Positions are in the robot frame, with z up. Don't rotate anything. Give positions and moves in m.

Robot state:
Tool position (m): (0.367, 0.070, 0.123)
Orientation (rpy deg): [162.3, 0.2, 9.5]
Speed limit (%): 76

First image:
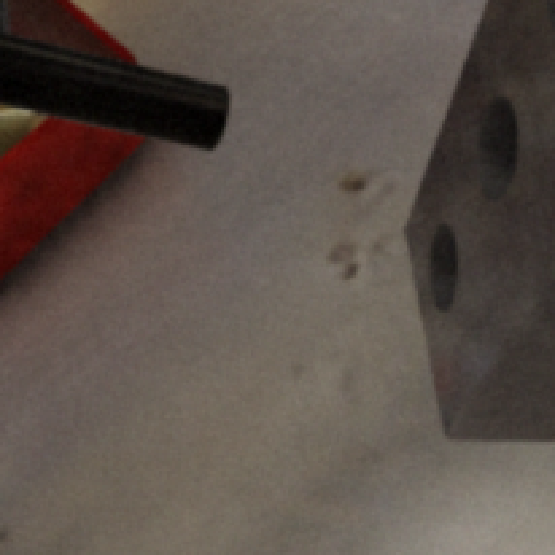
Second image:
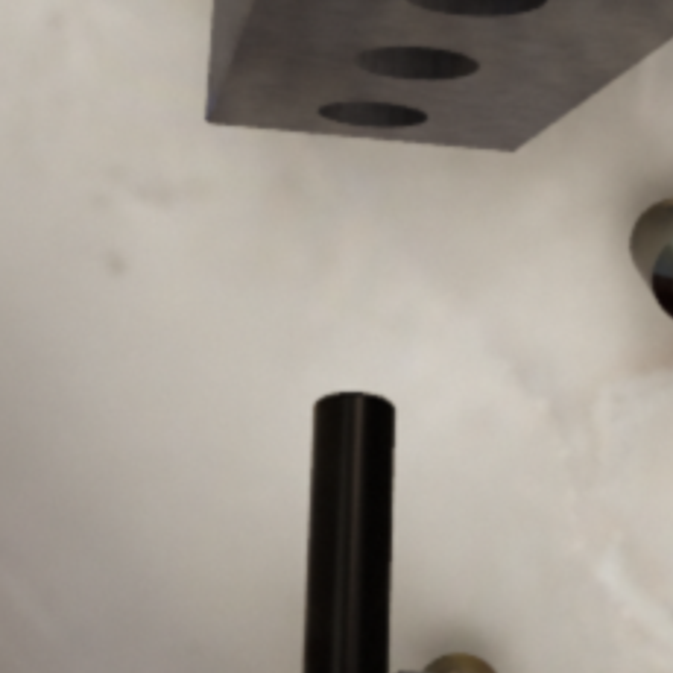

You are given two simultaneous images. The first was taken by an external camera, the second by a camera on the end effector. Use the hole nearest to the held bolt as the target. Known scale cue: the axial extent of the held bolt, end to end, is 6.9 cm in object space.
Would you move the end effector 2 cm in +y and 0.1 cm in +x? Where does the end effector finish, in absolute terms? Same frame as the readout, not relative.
(0.368, 0.090, 0.123)
